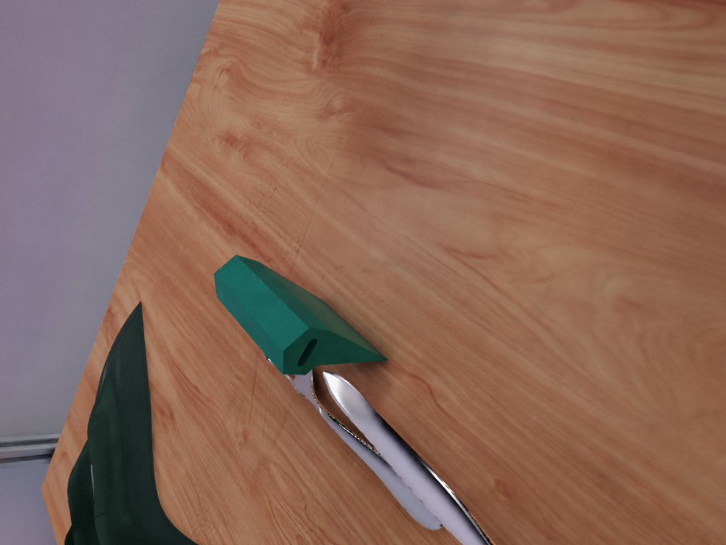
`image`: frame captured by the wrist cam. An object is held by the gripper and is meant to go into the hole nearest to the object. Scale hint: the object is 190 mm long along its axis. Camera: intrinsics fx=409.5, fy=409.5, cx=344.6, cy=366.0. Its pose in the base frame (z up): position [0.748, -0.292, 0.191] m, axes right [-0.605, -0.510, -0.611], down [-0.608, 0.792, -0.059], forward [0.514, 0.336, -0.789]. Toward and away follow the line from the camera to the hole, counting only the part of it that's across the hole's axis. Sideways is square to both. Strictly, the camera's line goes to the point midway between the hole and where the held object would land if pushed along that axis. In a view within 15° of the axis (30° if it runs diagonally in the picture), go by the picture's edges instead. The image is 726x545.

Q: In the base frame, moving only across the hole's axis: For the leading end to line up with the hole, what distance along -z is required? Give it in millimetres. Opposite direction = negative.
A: -4
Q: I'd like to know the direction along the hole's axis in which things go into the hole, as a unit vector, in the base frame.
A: [1.00, 0.00, 0.00]
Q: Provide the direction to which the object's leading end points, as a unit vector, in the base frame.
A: [1.00, -0.02, 0.00]
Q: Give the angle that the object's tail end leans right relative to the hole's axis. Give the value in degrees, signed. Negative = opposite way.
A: -1
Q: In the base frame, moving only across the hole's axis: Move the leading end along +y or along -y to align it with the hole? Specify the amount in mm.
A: 3 mm -y
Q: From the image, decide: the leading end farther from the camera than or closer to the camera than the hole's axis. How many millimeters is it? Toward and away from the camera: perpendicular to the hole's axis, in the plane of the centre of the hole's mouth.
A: 5 mm farther
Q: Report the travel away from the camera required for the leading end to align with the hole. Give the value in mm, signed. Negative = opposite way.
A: -5
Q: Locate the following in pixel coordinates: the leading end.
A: [324, 372]
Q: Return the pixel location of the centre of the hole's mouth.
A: [307, 352]
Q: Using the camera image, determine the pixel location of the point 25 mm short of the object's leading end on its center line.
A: [360, 412]
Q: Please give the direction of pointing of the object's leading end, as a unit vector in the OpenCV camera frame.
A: [-0.59, -0.62, 0.51]
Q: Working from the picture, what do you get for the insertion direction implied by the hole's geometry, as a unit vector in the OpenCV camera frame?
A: [-0.61, -0.61, 0.51]
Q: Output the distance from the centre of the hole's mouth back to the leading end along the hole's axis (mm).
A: 10
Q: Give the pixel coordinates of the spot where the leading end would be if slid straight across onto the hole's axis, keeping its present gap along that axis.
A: [320, 367]
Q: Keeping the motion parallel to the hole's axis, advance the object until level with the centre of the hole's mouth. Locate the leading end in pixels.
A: [310, 358]
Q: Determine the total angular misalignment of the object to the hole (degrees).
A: 1
